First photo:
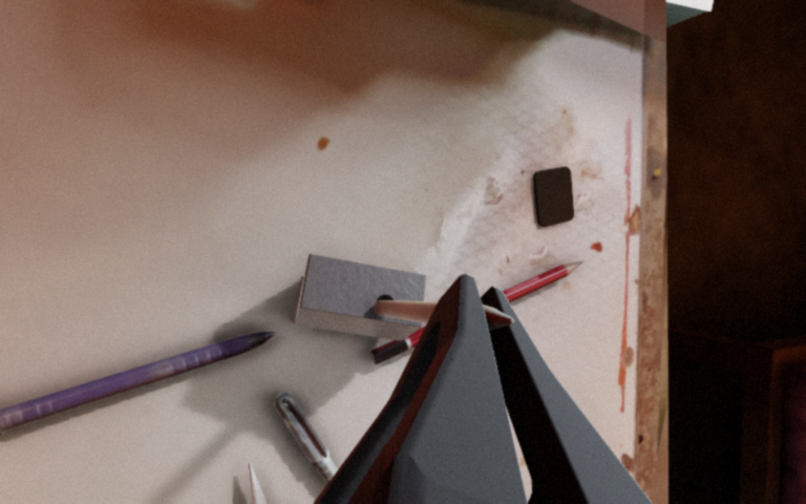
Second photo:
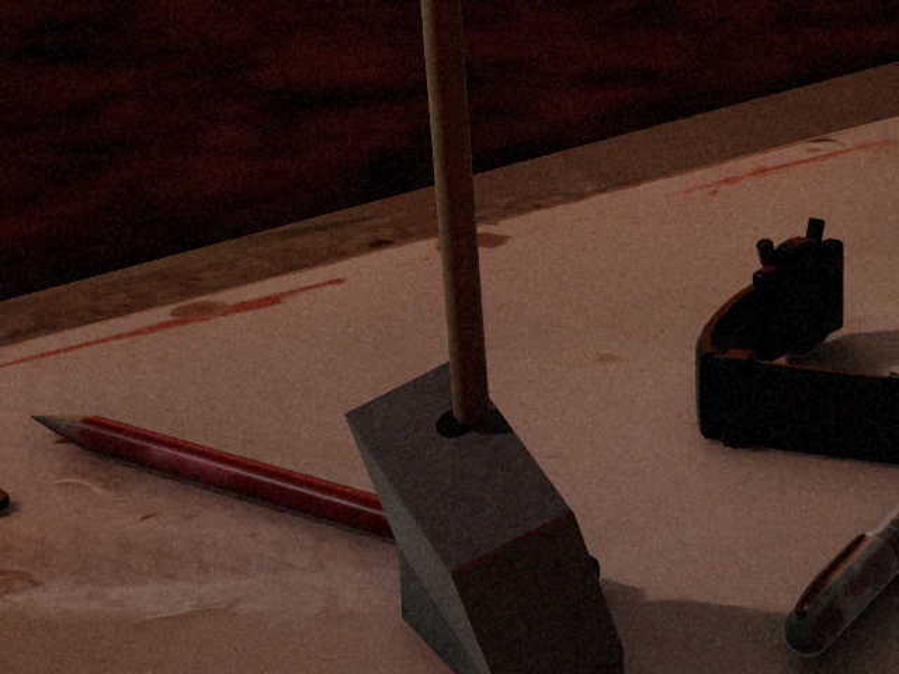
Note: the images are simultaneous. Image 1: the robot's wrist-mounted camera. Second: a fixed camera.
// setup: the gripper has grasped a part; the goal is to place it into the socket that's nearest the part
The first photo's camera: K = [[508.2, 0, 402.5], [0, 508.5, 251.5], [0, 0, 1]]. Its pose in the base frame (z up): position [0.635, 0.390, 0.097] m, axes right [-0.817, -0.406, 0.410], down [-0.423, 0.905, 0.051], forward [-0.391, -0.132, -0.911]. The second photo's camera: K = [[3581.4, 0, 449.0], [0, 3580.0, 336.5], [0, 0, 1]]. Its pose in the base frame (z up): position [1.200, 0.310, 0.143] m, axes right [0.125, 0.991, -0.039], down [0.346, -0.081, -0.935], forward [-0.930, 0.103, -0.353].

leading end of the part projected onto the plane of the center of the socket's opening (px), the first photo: [380, 308]
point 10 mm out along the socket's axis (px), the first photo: [390, 298]
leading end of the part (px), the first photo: [380, 307]
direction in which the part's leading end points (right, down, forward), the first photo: [-0.26, 0.08, 0.96]
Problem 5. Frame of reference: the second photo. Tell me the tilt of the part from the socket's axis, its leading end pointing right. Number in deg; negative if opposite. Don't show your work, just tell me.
-13.6
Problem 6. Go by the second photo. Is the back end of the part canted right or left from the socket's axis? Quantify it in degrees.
right, 13.6°
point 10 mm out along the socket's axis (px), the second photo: [443, 386]
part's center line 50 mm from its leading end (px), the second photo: [455, 203]
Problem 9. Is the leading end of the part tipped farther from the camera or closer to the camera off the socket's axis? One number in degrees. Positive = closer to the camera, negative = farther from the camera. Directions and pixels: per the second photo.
4.7
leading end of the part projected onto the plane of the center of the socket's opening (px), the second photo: [473, 422]
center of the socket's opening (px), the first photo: [385, 303]
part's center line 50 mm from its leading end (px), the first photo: [409, 310]
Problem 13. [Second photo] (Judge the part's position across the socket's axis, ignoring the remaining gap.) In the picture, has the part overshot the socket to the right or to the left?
It has overshot to the right.
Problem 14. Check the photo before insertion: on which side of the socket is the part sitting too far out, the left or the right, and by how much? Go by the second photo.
The right, 3.2 mm
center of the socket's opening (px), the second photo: [456, 422]
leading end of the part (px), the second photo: [472, 417]
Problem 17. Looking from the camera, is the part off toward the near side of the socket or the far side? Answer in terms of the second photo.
Near side
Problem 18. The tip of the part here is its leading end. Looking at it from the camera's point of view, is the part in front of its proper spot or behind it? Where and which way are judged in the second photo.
front
